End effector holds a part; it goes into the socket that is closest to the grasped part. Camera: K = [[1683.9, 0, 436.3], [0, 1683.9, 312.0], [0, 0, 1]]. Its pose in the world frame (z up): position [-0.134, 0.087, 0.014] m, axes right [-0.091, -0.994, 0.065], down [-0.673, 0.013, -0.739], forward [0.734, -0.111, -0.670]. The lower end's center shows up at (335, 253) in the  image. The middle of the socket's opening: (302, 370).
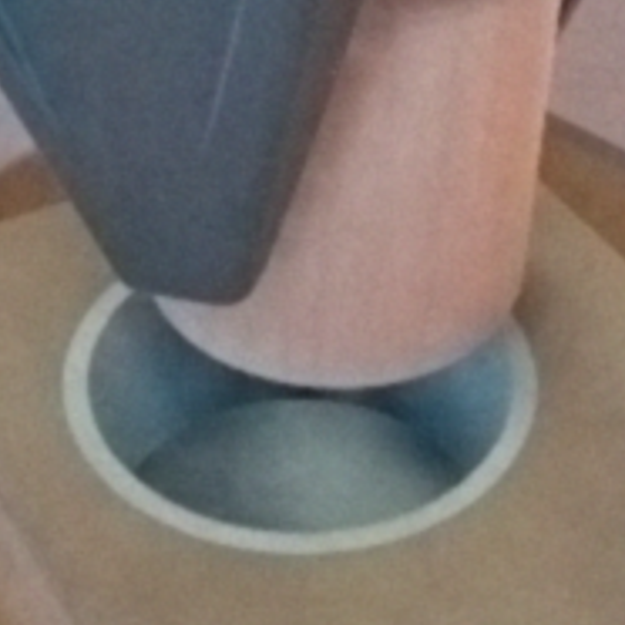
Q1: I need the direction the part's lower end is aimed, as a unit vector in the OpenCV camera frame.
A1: [-0.07, 0.73, 0.68]

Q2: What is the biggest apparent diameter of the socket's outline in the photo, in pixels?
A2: 425 px

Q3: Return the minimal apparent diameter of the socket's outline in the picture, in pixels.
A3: 297 px

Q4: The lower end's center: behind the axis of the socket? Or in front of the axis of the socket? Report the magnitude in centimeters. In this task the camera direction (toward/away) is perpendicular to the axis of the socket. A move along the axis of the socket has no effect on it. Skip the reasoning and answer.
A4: behind, 1.13 cm

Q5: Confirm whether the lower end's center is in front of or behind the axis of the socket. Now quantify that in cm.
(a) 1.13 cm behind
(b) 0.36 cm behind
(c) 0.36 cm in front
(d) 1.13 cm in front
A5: a

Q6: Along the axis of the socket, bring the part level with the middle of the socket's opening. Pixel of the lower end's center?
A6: (334, 268)

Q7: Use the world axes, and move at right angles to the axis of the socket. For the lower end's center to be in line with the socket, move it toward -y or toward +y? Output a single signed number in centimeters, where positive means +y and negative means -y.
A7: 0.28

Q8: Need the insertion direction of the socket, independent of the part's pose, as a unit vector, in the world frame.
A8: [0.00, 0.00, -1.00]

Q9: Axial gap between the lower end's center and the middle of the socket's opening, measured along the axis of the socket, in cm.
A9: 0.14 cm

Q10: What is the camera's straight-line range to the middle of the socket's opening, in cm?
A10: 12.1 cm

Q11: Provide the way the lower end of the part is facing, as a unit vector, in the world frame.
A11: [0.02, 0.00, -1.00]

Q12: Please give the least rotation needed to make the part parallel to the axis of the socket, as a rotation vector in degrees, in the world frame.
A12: [0, 1, 0]

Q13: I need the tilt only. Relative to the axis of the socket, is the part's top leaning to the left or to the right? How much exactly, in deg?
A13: 0°

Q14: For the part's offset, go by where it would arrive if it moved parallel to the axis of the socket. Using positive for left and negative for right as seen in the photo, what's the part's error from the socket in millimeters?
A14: -2.2 mm

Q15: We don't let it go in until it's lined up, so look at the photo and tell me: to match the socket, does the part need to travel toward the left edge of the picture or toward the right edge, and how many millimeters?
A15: Toward the left edge, 2.2 mm

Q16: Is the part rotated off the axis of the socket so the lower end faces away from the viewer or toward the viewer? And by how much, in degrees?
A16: away, 1°

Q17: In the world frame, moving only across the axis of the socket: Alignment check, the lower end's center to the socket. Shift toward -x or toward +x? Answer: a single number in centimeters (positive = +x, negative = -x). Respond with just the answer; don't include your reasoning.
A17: -1.12

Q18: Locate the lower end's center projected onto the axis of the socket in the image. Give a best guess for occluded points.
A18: (303, 355)
